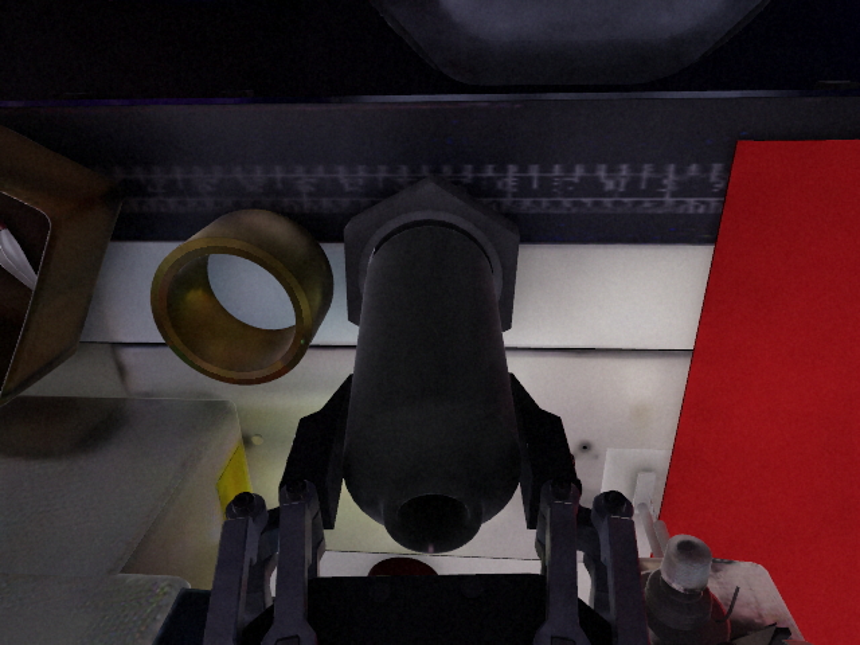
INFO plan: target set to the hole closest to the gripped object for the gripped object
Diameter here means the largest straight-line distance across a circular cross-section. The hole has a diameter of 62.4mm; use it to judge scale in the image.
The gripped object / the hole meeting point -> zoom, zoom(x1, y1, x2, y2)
zoom(250, 130, 680, 560)
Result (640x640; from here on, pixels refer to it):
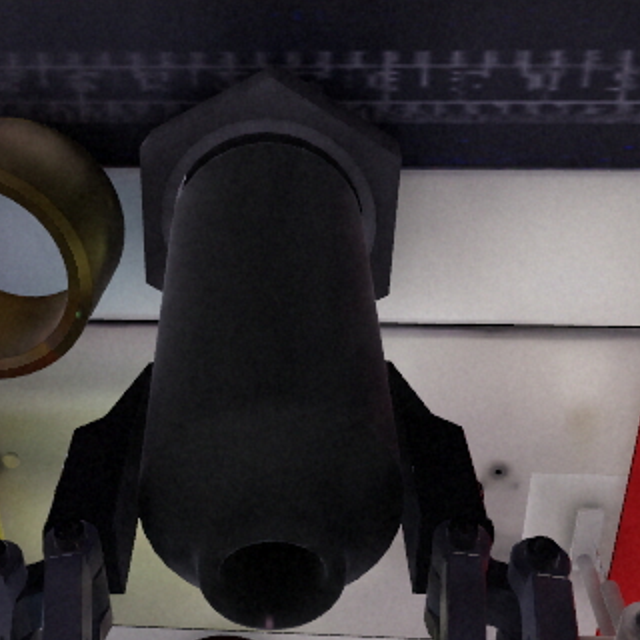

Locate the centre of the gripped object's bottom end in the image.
[267, 229]

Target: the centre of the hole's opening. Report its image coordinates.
[267, 224]

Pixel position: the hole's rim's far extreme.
[251, 306]

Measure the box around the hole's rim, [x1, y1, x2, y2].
[174, 133, 362, 307]

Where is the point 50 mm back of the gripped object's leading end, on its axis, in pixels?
[268, 310]

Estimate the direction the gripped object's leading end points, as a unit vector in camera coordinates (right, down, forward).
[-0.01, -0.50, 0.87]

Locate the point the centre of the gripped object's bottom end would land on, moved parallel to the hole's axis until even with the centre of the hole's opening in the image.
[268, 225]

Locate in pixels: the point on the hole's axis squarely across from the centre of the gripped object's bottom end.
[266, 228]

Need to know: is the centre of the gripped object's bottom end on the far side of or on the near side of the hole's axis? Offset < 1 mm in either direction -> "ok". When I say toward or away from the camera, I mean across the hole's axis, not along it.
ok

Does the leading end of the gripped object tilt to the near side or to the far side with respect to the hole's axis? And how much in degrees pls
Near side, 3°

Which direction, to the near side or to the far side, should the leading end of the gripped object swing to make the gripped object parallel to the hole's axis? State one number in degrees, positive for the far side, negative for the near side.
3
